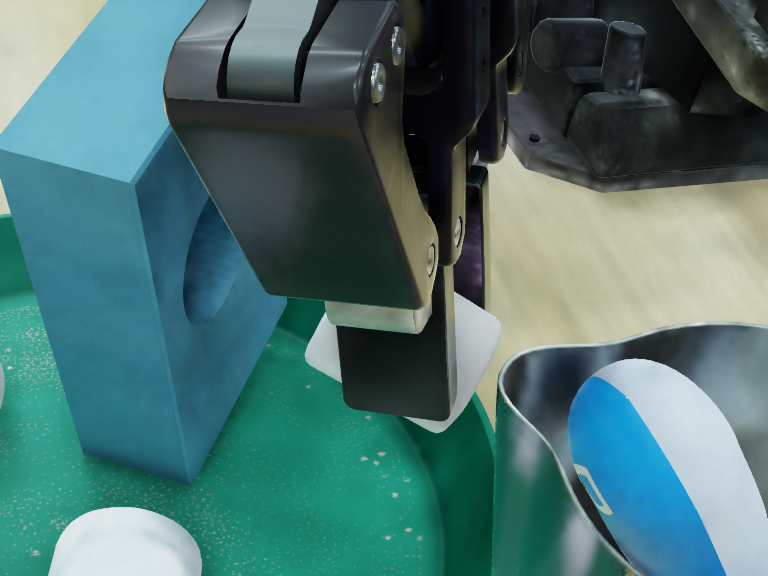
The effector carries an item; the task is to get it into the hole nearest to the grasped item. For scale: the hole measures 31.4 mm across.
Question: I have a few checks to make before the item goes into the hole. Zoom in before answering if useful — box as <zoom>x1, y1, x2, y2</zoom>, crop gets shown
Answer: <zoom>110, 70, 540, 500</zoom>
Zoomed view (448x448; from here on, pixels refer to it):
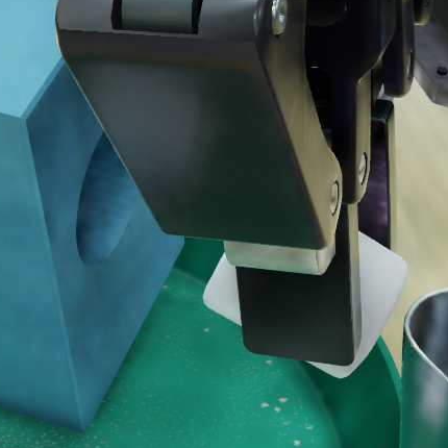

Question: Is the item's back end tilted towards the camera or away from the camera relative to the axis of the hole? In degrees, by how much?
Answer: away, 16°

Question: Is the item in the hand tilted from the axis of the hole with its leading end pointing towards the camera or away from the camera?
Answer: towards

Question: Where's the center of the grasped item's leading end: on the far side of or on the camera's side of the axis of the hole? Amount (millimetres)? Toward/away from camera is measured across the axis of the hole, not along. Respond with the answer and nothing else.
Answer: far side, 8 mm

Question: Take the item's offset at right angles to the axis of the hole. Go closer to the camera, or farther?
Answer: Closer.

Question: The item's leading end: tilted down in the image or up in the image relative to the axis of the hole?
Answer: up

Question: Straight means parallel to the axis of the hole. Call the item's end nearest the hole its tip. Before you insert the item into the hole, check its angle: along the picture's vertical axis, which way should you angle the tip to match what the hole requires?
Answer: Down

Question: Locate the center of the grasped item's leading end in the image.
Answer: (233, 239)

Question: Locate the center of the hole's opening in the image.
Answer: (111, 188)

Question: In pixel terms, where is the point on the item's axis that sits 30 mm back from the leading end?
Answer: (366, 316)

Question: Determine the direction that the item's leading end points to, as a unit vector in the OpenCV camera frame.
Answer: [-0.86, -0.50, -0.06]

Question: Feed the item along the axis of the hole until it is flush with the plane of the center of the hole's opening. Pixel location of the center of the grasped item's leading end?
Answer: (119, 208)
